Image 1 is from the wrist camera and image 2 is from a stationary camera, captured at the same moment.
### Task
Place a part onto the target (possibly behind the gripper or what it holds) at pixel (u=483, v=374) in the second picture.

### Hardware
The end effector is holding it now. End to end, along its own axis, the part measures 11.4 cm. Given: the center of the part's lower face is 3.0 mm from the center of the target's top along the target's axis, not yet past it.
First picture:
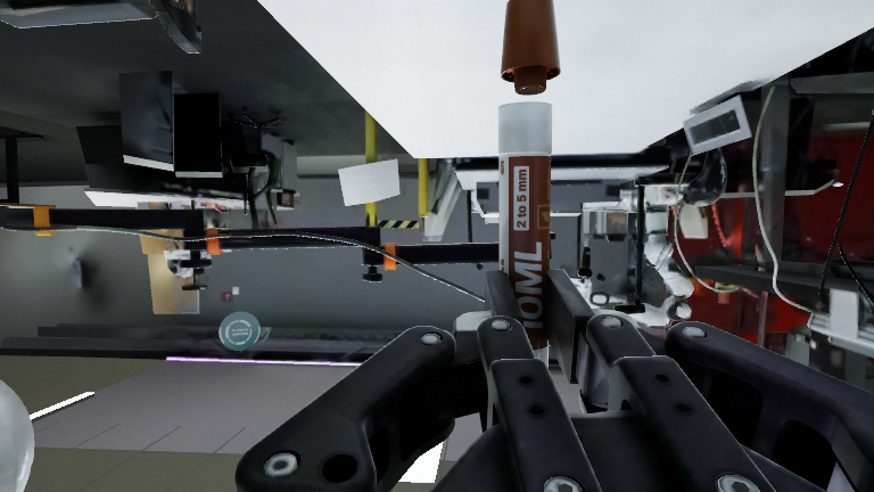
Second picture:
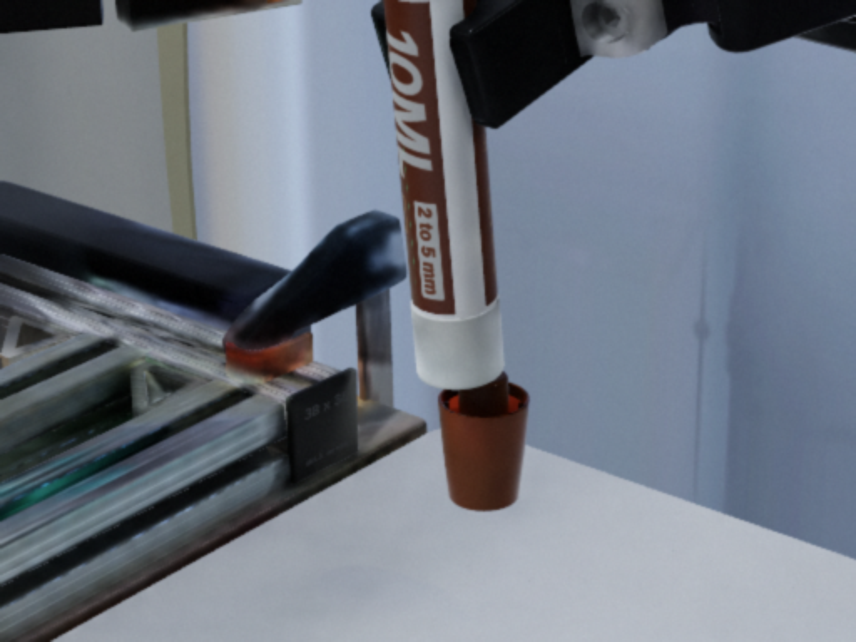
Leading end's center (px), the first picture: (524, 105)
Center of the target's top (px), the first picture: (530, 91)
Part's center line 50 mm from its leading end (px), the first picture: (524, 254)
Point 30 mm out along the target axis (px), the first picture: (531, 185)
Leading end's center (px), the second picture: (460, 368)
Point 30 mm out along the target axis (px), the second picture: (483, 238)
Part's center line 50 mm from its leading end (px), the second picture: (441, 141)
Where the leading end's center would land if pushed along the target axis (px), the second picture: (460, 382)
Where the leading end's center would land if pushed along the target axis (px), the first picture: (524, 96)
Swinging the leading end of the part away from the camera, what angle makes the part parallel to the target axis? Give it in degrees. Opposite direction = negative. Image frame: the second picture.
-4.0
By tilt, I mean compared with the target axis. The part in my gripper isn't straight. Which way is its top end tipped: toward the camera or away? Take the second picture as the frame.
Toward the camera.
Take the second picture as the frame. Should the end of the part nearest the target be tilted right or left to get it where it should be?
left
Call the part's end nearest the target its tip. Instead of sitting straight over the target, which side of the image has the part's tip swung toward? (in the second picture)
Right
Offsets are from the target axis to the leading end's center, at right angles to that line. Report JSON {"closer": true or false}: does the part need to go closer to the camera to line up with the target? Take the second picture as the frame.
{"closer": false}
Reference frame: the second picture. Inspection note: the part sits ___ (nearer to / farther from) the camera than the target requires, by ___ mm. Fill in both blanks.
Nearer to, 3.7 mm
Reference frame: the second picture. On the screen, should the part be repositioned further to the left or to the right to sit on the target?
It should be repositioned further to the right.
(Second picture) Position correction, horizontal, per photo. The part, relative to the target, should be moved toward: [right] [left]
Right
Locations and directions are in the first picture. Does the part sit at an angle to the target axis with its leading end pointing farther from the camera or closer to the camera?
Closer
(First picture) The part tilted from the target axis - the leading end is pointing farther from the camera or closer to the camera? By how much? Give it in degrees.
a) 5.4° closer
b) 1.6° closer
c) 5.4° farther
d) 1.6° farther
a
